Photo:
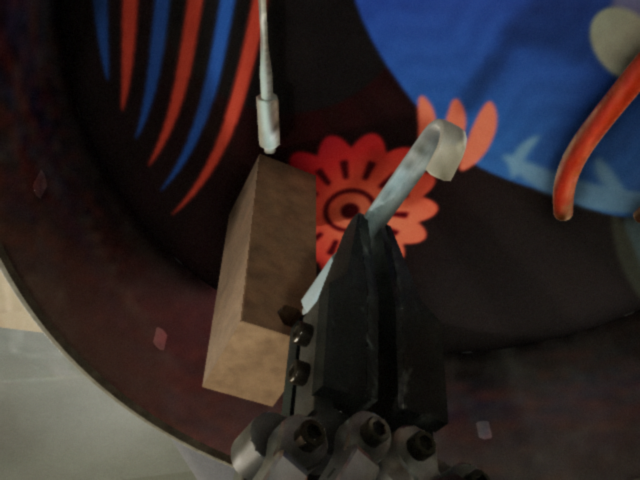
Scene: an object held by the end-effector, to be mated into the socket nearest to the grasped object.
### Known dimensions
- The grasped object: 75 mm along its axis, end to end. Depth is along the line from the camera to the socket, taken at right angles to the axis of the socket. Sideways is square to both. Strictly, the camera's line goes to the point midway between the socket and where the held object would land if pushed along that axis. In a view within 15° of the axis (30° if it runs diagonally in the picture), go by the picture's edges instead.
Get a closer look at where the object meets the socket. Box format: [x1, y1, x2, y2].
[240, 260, 340, 360]
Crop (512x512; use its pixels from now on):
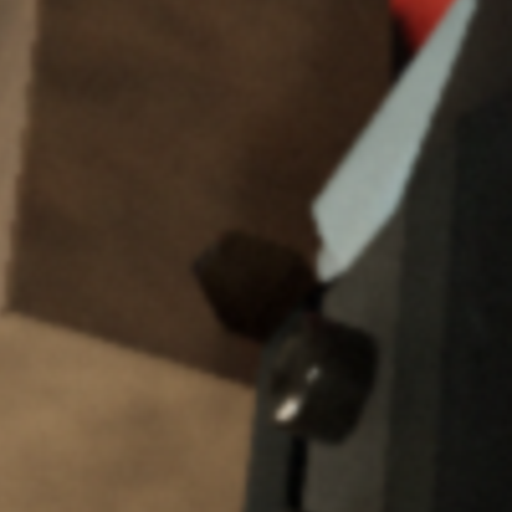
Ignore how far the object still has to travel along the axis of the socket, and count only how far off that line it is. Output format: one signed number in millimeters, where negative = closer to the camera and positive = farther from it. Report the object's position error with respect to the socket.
-4.9
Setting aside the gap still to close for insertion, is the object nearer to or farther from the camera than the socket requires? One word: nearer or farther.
nearer
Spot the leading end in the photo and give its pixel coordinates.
(346, 279)
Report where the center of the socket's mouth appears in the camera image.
(263, 290)
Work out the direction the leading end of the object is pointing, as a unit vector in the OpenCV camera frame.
[-0.46, 0.68, 0.57]
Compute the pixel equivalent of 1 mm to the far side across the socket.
11.1
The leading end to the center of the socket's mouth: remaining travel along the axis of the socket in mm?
8.8 mm
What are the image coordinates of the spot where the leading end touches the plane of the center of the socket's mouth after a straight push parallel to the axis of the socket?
(284, 371)
